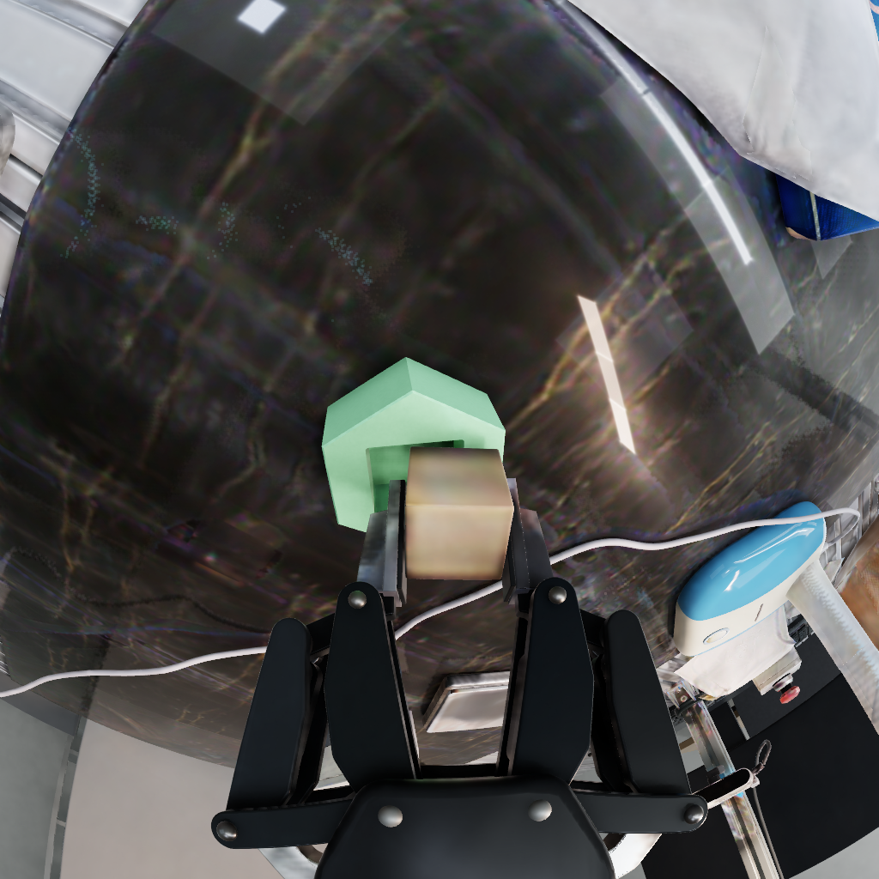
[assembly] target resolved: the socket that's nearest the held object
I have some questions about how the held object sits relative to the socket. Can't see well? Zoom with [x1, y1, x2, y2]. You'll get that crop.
[270, 330, 570, 630]
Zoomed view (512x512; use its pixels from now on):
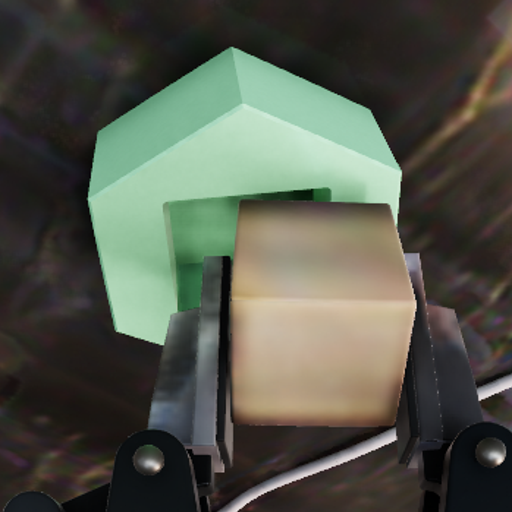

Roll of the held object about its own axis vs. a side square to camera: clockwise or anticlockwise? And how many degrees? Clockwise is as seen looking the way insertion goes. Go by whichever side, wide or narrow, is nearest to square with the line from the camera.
Clockwise, 7 degrees

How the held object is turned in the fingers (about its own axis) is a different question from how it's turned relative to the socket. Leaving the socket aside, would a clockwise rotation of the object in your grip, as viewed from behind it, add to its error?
Yes

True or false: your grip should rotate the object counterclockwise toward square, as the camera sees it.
True

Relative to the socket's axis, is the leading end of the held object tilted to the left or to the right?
Right

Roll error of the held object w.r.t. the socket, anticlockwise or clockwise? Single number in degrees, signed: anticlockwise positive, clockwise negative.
-3

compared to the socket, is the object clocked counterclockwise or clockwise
clockwise

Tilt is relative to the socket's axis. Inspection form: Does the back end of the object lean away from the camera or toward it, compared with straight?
The back end leans 7° toward the camera.

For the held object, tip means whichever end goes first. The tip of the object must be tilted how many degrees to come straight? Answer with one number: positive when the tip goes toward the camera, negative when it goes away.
+7°

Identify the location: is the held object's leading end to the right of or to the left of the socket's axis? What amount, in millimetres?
Right, 12 mm

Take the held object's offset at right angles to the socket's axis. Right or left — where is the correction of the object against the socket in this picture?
Left

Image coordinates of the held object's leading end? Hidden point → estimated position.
(311, 260)

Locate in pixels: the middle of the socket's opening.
(250, 258)

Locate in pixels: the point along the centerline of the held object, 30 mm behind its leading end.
(317, 354)

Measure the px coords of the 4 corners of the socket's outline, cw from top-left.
(161, 201), (331, 187), (327, 307), (178, 321)

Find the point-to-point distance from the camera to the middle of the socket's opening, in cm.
15.6 cm

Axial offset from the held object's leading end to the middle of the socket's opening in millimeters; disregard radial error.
3 mm

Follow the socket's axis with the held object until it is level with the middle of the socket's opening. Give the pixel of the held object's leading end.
(308, 251)

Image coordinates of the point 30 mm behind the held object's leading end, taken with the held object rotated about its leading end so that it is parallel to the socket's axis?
(339, 365)

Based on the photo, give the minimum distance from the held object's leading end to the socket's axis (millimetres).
12 mm
